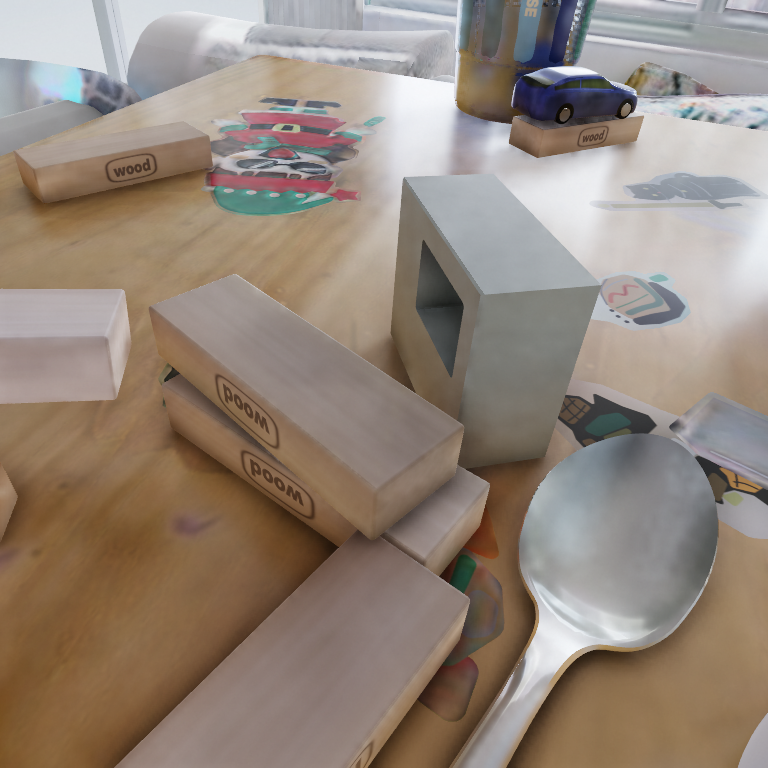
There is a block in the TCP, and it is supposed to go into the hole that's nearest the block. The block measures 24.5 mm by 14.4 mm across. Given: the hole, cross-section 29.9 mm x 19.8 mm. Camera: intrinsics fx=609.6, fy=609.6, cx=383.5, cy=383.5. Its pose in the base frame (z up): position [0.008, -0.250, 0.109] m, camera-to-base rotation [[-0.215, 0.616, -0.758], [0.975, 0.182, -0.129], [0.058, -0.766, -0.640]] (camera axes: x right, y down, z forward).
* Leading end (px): (121, 341)
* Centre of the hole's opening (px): (436, 306)
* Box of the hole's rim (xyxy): [415, 238, 464, 379]
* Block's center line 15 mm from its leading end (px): (43, 343)
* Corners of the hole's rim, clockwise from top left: (422, 238), (464, 304), (451, 379), (415, 307)
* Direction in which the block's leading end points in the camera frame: [0.97, -0.03, 0.23]
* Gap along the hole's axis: 69.7 mm
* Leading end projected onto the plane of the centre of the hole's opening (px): (433, 314)
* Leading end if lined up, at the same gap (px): (117, 333)
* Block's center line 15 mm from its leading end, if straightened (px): (44, 348)
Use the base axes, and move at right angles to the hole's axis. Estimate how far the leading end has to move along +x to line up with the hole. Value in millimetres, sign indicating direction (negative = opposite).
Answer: 1.3
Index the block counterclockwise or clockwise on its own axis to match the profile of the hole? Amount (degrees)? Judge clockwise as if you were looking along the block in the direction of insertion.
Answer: 9° clockwise
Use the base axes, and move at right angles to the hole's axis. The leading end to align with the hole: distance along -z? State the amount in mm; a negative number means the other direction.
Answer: -3.1
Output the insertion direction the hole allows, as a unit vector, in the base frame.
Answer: [-0.44, 0.90, 0.00]
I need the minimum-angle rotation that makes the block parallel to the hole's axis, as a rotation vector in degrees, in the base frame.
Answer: [3, 2, 2]
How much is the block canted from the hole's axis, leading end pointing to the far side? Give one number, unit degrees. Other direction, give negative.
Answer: 0
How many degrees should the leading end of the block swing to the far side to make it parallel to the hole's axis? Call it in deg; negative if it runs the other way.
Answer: 0
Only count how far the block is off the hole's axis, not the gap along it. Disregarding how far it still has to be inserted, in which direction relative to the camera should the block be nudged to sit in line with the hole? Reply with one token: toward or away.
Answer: toward
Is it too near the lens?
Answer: No
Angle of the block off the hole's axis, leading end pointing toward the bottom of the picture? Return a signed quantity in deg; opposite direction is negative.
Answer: 4
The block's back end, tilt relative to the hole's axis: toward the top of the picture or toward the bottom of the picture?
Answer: Up
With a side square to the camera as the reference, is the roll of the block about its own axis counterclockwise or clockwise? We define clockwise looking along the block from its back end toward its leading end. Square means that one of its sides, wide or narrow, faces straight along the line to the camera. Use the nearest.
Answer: Clockwise
